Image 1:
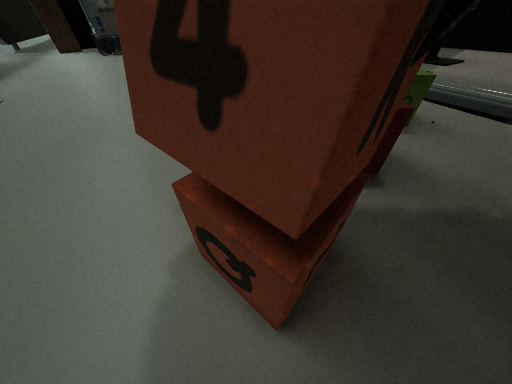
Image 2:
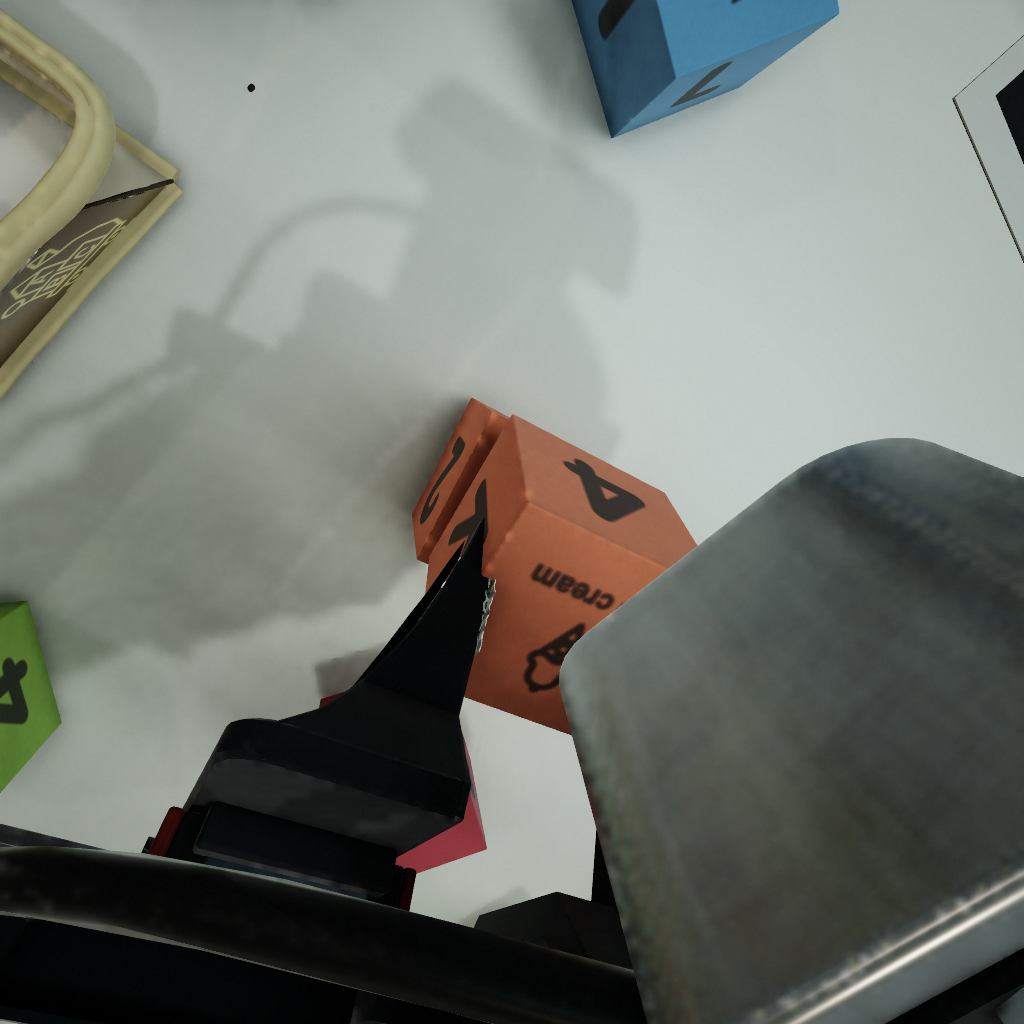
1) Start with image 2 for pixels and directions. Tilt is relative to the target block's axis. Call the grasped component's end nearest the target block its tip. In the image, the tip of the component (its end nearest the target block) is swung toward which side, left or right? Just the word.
right
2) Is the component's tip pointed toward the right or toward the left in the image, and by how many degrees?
Toward the right, 7.3°
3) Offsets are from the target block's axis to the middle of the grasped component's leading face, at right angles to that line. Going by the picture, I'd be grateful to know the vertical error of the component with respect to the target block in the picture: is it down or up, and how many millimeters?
Up, 2.3 mm
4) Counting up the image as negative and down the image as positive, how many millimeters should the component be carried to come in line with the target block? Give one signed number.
+2.3 mm
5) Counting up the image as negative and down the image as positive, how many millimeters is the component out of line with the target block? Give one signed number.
-2.3 mm
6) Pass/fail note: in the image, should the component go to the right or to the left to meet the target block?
To the left
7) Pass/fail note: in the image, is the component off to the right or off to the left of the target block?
Off to the right
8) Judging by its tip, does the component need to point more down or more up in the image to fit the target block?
down
